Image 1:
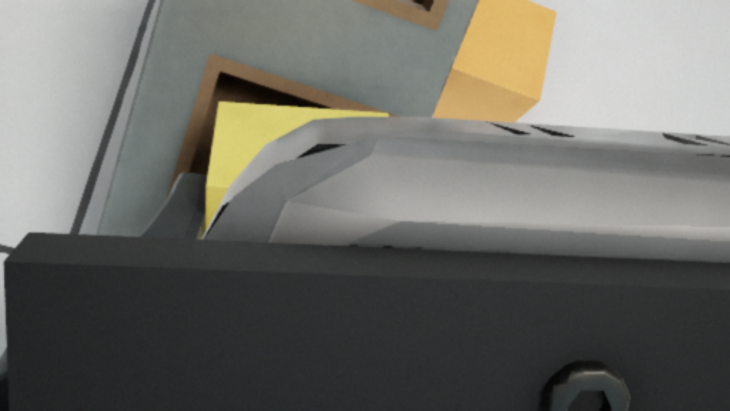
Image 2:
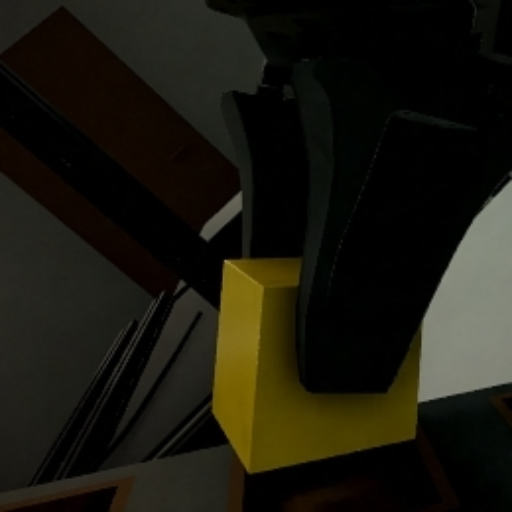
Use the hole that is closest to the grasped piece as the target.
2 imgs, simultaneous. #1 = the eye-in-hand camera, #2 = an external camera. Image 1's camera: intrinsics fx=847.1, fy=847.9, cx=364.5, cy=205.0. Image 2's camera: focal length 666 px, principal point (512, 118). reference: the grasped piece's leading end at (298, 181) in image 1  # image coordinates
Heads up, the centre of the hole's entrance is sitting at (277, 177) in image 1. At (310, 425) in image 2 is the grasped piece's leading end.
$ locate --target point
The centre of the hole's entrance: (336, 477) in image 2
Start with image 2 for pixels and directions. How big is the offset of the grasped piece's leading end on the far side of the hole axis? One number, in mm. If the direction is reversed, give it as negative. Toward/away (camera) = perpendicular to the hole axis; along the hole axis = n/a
3

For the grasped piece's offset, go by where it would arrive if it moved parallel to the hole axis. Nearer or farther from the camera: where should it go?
nearer

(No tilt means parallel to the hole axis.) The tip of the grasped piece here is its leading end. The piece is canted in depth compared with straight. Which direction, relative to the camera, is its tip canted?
Toward the camera

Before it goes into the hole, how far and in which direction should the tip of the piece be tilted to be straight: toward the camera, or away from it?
3° away from the camera

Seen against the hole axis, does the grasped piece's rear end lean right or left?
Right

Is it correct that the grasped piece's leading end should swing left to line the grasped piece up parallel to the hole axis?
No

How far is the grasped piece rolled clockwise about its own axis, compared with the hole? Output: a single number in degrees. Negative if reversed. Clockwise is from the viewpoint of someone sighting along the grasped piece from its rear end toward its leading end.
-14

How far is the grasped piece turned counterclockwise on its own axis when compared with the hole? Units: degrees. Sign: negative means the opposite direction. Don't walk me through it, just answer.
14
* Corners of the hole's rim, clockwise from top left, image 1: (219, 71), (385, 125), (329, 273), (171, 228)
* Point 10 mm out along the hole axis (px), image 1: (277, 191)
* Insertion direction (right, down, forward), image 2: [0.06, 1.00, 0.03]
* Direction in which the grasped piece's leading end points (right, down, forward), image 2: [-0.06, 1.00, -0.06]
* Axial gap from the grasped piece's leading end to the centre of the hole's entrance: 13 mm
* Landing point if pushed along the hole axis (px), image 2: (314, 475)
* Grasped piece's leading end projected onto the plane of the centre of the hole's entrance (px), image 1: (297, 163)

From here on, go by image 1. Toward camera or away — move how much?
4 mm away from the camera.

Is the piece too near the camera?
Yes

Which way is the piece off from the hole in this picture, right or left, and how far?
Right, 5 mm

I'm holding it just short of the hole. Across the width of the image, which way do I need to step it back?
To the left.
